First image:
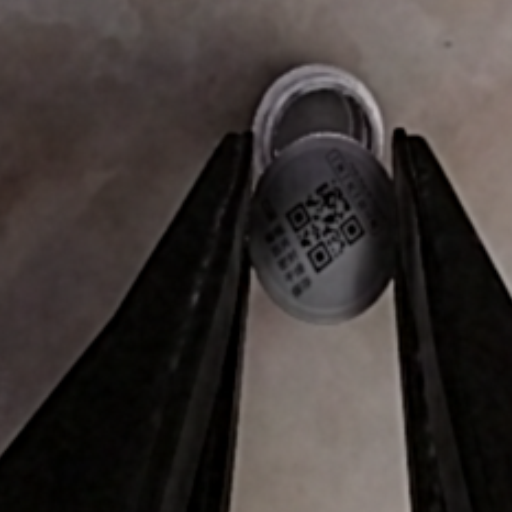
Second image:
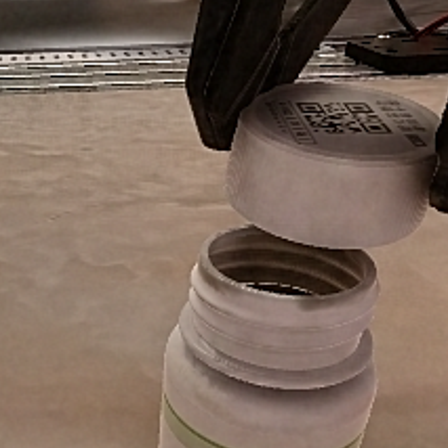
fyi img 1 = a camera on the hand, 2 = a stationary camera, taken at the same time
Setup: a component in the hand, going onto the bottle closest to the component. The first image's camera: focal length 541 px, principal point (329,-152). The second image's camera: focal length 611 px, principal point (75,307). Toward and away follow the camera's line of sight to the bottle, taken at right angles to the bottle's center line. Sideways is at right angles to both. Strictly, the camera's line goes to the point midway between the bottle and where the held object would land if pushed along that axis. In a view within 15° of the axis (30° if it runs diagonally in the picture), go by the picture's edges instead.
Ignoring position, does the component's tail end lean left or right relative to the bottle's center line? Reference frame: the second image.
Right

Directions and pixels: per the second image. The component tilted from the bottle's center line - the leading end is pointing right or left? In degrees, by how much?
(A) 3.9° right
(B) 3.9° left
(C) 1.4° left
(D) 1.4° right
B

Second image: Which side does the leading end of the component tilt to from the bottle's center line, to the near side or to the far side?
Far side

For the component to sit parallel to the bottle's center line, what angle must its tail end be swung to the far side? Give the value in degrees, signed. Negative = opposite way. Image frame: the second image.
7.5

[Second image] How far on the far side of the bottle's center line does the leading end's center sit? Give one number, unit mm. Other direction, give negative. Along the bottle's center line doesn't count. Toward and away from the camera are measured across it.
11

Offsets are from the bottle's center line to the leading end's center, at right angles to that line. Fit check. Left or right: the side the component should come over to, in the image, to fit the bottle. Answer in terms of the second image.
Left

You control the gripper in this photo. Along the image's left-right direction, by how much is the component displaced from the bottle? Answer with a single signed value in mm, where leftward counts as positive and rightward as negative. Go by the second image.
-3 mm

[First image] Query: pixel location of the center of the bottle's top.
(325,143)

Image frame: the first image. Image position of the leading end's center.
(325,216)

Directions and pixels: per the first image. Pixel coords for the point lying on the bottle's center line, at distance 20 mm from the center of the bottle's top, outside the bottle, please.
(335,156)

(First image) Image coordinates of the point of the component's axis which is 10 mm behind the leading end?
(325,222)

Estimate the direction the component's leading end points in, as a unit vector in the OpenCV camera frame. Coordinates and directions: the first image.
[0.00, 0.50, 0.87]

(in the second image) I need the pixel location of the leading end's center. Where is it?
(319,196)

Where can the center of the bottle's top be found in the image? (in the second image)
(285,256)

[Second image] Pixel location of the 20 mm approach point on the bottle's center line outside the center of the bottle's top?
(313,97)

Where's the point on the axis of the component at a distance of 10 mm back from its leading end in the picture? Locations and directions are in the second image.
(339,127)

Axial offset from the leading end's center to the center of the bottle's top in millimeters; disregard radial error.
5 mm

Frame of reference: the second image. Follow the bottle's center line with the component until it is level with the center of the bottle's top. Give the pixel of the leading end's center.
(313,227)

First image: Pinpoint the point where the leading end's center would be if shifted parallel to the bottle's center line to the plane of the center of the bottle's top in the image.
(323,211)
